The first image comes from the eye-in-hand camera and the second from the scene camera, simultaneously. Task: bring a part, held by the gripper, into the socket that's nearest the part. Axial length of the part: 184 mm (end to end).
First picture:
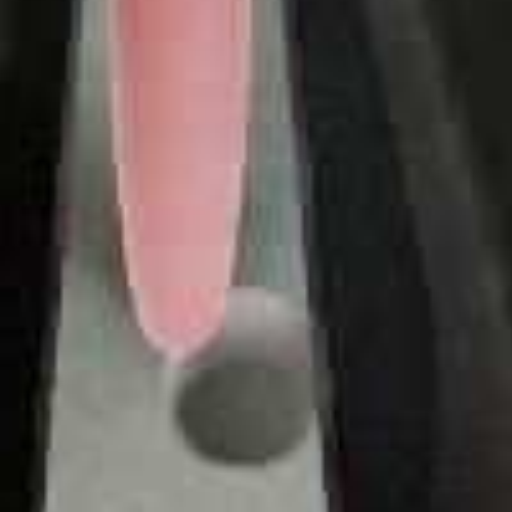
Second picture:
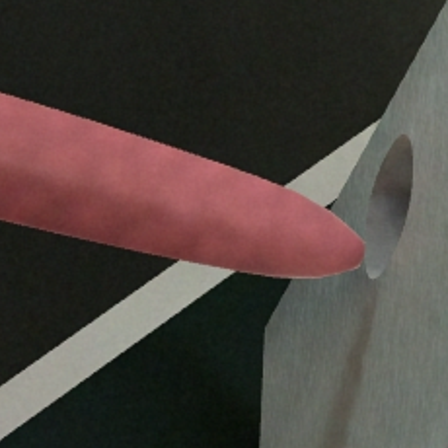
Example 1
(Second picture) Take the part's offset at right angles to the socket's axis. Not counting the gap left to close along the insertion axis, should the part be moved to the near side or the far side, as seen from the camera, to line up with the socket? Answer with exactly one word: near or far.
far
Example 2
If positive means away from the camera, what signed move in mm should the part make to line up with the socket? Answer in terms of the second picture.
+3.2 mm
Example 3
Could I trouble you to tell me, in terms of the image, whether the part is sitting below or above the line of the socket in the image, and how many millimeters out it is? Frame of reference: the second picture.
Below, 5.1 mm
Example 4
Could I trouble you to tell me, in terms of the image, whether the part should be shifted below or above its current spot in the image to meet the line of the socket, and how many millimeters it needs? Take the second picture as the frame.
Above, 5.1 mm
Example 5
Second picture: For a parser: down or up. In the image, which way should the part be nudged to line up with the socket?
up
